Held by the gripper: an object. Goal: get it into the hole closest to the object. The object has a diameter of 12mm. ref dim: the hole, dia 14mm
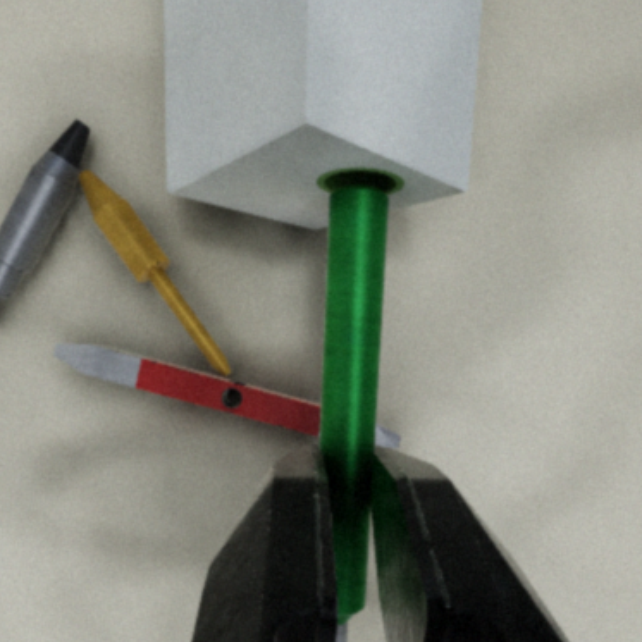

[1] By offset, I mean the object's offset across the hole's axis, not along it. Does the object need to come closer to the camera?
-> Yes.
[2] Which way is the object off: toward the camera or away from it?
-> Away from the camera, 2.6 mm.
